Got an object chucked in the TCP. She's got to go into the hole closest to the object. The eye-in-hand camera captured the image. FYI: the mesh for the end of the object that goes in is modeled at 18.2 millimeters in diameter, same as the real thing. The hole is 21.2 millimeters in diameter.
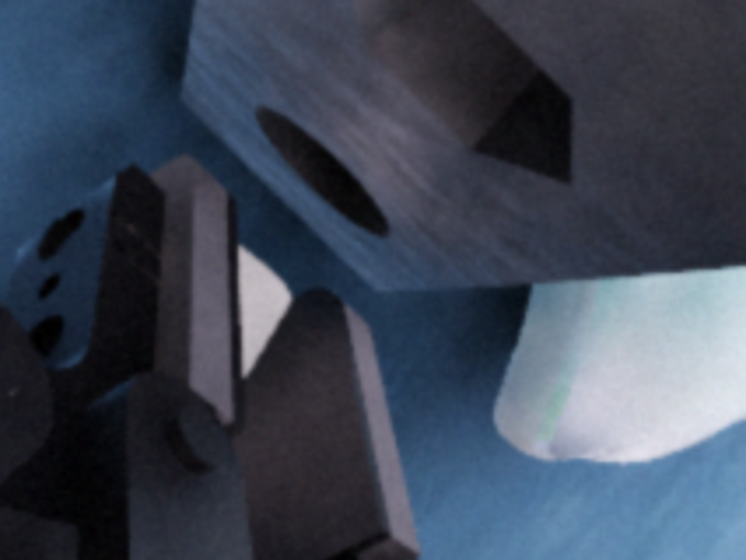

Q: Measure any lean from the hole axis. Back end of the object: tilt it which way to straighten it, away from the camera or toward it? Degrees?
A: Away from the camera, 6°
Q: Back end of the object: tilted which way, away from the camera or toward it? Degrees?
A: Toward the camera, 6°
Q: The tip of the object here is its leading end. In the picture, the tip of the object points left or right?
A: left
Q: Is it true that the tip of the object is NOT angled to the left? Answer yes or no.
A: no
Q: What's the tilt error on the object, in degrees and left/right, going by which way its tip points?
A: 8° left
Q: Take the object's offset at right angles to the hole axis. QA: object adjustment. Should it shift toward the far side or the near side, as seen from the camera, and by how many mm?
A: Near side, 4.3 mm
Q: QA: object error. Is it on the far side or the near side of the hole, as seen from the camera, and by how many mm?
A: Far side, 4.3 mm
